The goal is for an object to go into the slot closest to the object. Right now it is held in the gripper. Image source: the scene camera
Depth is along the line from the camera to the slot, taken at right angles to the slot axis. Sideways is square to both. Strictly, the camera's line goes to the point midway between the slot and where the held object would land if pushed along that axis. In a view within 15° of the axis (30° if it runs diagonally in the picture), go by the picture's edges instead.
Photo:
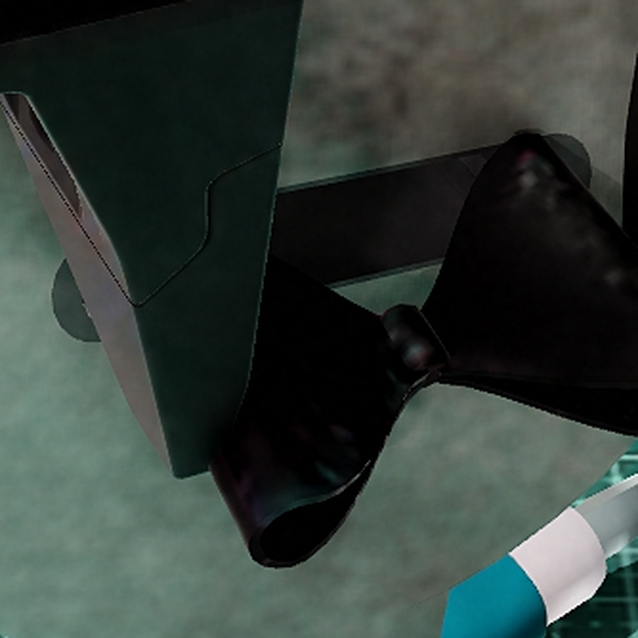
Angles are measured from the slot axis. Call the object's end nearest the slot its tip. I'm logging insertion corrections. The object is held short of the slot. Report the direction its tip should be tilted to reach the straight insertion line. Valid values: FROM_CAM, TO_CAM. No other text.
FROM_CAM

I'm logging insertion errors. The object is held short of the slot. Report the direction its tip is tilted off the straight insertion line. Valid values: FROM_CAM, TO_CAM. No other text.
TO_CAM

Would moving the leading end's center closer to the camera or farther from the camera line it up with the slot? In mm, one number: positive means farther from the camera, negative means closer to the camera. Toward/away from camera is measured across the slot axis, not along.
3.2
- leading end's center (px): (336, 204)
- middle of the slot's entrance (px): (330, 232)
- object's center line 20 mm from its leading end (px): (434, 356)
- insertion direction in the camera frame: [-0.41, -0.54, 0.73]
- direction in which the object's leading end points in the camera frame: [-0.41, -0.70, 0.59]
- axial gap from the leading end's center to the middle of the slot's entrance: 1.3 mm
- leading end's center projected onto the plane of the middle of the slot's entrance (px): (330, 197)
